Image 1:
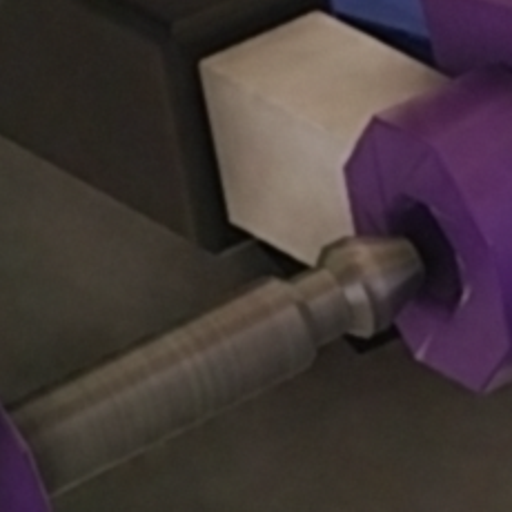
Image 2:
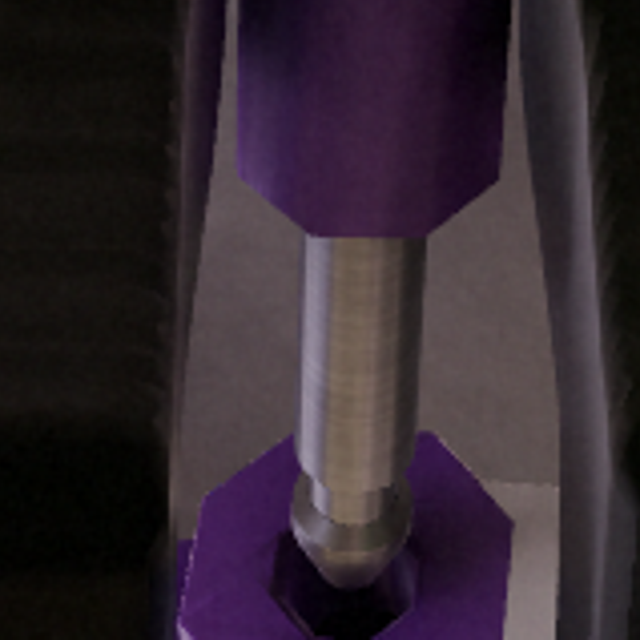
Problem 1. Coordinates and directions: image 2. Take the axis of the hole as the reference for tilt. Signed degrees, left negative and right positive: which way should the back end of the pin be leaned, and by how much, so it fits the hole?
-6°
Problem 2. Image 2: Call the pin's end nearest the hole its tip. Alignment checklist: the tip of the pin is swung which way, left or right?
left
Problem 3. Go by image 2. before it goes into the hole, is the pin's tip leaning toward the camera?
yes
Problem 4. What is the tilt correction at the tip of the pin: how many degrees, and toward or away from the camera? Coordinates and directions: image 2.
2° away from the camera
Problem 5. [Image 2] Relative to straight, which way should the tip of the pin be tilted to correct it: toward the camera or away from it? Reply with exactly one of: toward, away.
away
